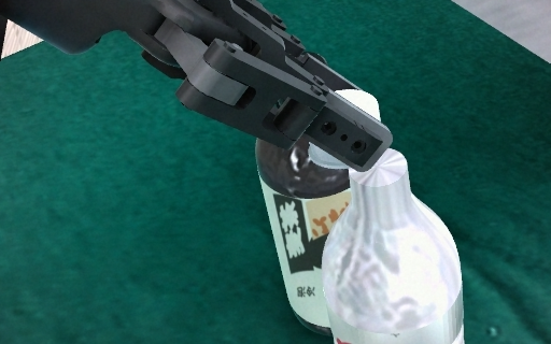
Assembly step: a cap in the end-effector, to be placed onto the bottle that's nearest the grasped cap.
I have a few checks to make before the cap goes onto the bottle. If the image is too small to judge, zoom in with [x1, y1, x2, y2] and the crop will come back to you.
[270, 50, 450, 230]
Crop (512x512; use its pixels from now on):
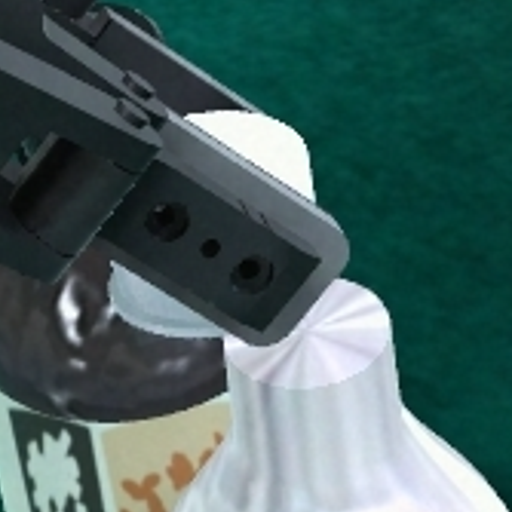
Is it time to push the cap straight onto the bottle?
Not yet. Swing the cap's top 12° towards the camera, pivoting on its bottom. Shift the cap 12 mm right and 4 mm towards the camera. Then push it straight on.
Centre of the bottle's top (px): [306, 330]
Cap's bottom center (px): [220, 280]
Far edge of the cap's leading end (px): [215, 228]
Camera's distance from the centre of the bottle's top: 44.7 cm
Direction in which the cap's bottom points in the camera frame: [0.16, 0.86, 0.49]
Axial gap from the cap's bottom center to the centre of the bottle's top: 8 mm
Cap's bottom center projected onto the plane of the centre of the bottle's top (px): [225, 321]
